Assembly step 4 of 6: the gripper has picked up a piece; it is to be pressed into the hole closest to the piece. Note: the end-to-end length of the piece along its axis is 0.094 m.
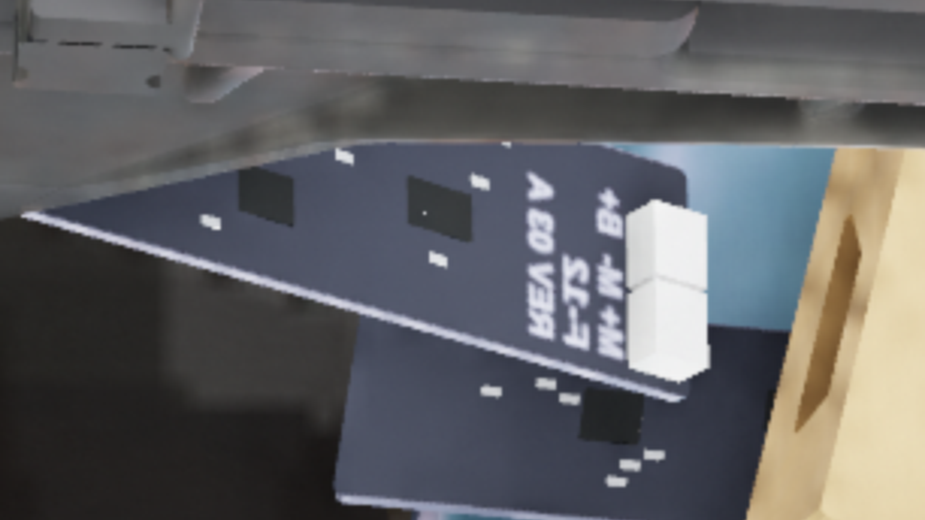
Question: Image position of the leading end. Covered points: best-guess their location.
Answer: [699, 278]
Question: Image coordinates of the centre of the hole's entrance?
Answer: [834, 314]
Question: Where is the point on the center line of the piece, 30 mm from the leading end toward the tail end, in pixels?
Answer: [384, 184]
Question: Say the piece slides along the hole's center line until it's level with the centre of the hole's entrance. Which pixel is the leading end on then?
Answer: [823, 336]
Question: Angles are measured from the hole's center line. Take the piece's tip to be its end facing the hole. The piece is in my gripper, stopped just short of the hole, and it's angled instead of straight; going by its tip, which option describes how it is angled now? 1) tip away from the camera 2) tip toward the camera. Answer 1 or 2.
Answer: 1
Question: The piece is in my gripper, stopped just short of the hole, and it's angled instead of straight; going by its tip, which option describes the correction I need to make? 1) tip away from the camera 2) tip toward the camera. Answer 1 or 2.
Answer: 2
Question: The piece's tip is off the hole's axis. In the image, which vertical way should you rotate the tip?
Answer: Down
